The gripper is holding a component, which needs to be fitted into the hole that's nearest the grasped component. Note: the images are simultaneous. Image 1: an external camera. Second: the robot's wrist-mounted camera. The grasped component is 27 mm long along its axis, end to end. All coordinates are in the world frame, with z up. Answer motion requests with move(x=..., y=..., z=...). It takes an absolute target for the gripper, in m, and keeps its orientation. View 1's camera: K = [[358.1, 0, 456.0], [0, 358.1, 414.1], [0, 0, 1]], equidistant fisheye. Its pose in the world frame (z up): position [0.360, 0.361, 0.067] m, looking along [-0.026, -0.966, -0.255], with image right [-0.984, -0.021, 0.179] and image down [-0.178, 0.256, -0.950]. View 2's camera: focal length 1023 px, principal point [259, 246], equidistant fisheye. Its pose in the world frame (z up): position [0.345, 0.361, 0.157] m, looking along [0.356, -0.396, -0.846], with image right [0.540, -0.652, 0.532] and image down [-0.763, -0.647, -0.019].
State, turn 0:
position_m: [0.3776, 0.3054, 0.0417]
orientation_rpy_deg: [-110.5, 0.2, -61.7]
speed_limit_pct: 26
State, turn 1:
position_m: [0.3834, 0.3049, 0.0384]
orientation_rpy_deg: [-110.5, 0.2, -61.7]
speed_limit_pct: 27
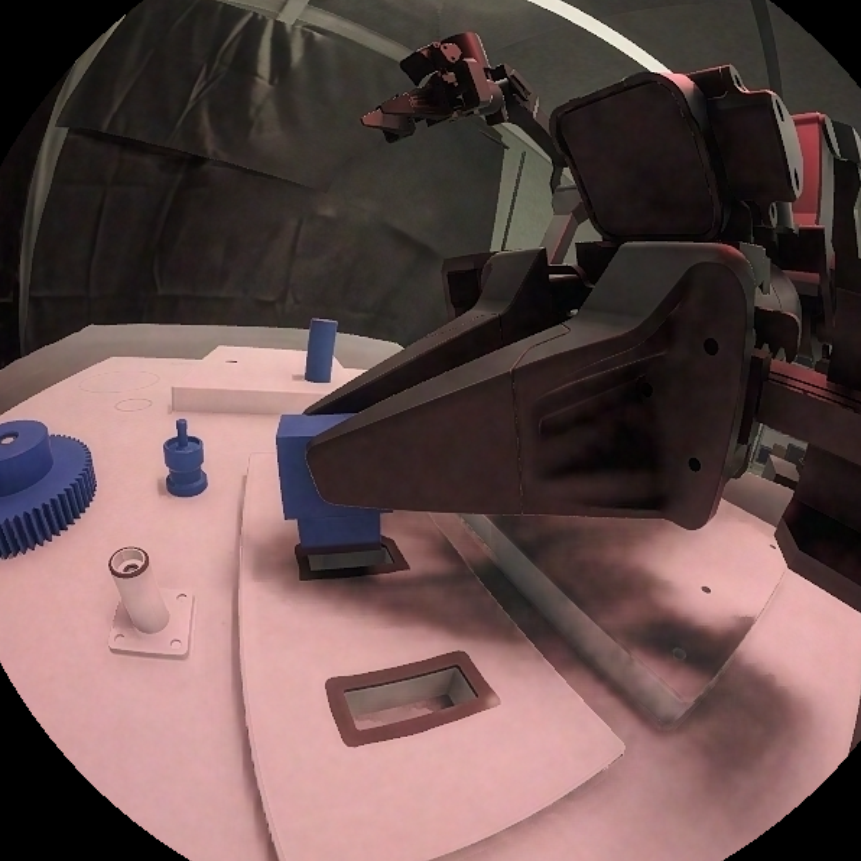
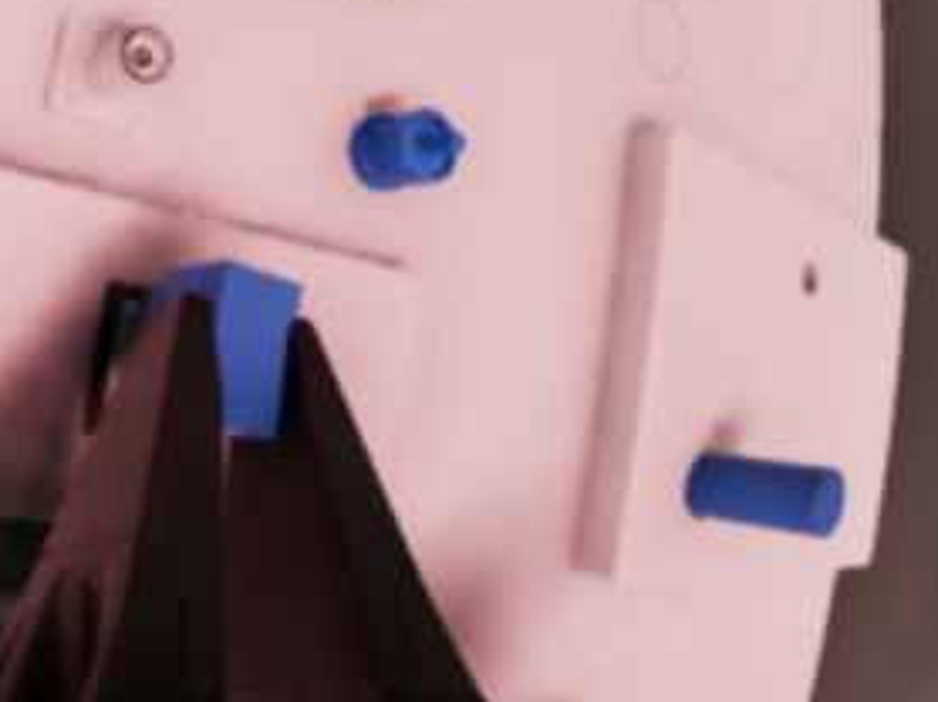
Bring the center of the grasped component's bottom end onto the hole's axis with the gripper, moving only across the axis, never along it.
move(x=0.3816, y=0.3040, z=0.0384)
